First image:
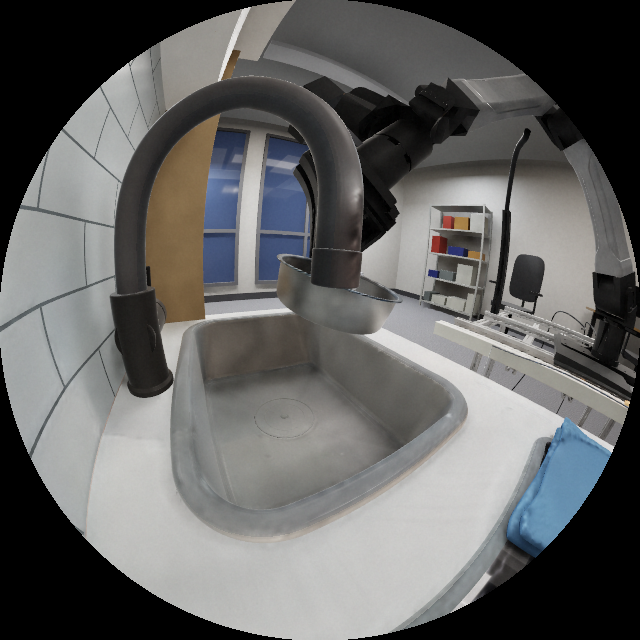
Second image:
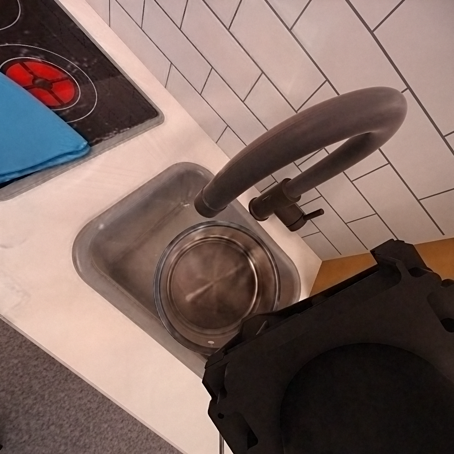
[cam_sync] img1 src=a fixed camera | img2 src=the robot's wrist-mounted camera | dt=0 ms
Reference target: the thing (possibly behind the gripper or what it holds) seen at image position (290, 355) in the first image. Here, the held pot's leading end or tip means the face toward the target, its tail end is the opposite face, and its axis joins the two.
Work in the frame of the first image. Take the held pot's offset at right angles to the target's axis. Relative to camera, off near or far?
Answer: Far

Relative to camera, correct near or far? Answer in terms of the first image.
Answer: Near

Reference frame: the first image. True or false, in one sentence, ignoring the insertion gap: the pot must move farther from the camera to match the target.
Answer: False, it must not move farther from the camera.

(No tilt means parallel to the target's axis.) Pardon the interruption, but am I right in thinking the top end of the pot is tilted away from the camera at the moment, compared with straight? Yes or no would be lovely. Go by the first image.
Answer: No

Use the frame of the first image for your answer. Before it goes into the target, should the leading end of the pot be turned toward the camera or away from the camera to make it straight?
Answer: toward

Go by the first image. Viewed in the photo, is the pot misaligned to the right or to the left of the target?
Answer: Right

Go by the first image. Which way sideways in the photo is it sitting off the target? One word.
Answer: right

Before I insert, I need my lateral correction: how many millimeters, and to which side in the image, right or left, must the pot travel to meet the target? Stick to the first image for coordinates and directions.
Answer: 28 mm, left

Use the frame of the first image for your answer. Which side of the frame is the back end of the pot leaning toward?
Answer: Right

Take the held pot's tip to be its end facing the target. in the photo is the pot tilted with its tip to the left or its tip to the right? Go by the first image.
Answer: left

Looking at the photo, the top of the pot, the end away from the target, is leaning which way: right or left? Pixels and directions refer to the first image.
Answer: right
